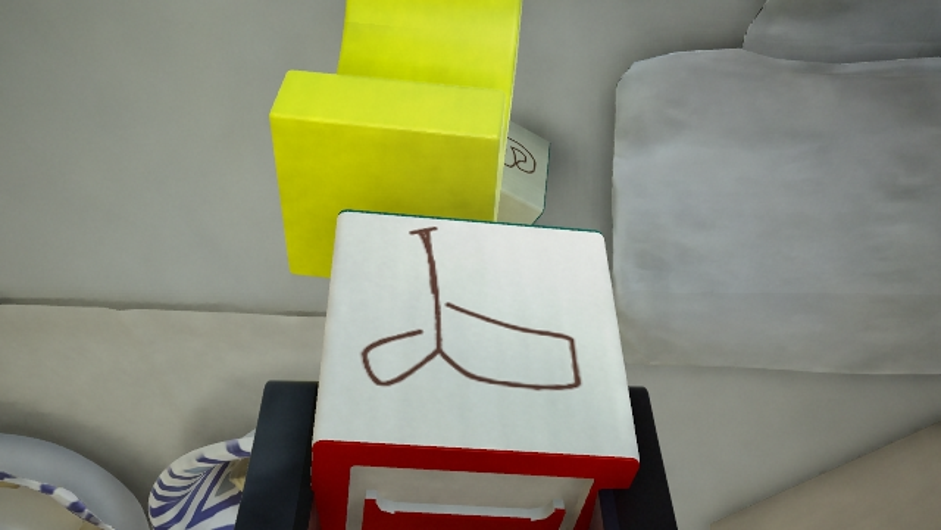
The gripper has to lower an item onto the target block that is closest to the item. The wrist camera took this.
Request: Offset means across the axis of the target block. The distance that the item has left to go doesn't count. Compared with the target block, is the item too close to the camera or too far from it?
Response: Too close
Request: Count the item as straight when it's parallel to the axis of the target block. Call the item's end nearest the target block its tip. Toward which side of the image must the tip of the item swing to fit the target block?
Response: Right
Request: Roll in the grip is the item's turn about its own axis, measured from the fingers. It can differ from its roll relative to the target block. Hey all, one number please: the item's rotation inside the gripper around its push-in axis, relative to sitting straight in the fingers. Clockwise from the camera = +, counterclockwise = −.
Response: 6°
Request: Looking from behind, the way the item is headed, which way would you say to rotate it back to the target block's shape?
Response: Counterclockwise.
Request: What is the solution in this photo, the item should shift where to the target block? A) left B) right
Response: A
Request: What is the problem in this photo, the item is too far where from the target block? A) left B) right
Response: B
